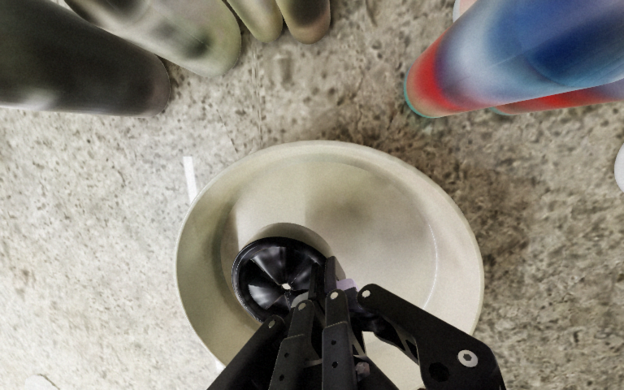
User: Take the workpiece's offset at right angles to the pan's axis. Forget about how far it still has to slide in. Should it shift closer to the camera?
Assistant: No

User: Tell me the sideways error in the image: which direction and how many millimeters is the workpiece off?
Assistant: Left, 30.4 mm
